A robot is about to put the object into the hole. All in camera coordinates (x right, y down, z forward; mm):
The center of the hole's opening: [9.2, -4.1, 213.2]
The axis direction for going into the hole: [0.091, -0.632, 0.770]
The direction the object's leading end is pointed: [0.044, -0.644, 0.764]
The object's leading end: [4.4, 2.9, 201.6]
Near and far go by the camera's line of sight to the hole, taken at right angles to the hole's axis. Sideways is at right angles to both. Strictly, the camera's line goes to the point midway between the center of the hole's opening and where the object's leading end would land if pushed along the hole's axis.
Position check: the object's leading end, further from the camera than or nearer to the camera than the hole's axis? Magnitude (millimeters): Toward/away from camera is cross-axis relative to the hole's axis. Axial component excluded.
nearer, 1.8 mm
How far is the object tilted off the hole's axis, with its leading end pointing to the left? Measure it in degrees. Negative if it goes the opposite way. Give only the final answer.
2.7
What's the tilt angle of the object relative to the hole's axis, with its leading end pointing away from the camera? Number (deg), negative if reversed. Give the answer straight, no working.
-0.6
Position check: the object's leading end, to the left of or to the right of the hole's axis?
left
